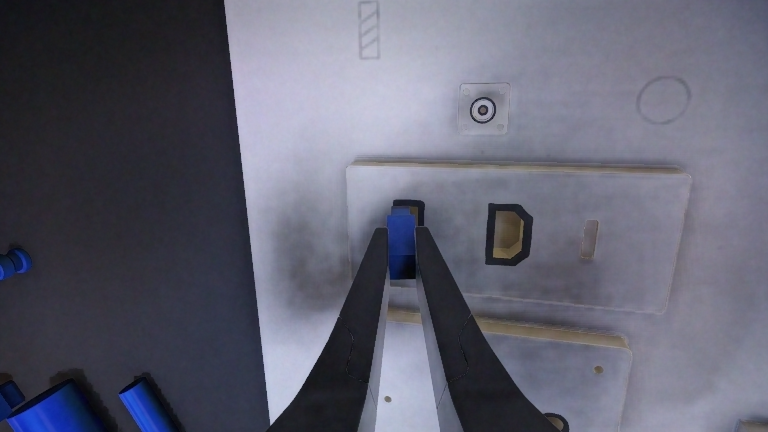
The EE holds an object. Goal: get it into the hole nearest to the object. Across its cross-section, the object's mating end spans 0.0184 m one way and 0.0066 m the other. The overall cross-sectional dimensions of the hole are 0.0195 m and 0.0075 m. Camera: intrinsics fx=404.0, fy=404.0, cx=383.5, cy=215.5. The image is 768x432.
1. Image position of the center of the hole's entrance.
(408, 230)
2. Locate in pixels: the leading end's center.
(400, 227)
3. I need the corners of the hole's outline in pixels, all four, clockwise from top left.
(398, 205), (418, 206), (417, 254), (398, 253)
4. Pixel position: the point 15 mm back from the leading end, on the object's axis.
(401, 249)
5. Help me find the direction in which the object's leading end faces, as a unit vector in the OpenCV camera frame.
[0.01, -0.48, 0.88]
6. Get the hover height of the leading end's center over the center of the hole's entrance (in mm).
3
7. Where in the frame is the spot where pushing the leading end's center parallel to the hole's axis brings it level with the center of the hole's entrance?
(402, 224)
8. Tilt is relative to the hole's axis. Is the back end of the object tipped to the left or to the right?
right
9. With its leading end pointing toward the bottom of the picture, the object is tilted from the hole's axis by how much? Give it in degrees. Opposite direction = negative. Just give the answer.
-12.5
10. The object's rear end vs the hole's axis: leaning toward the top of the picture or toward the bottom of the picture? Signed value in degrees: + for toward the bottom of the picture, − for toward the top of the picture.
12.5
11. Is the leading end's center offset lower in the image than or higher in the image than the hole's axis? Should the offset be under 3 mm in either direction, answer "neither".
neither
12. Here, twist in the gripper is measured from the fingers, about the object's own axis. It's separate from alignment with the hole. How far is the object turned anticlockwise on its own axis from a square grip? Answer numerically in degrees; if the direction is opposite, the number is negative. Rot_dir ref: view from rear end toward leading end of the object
0.0
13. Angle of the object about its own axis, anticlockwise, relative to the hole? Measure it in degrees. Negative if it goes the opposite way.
0.0
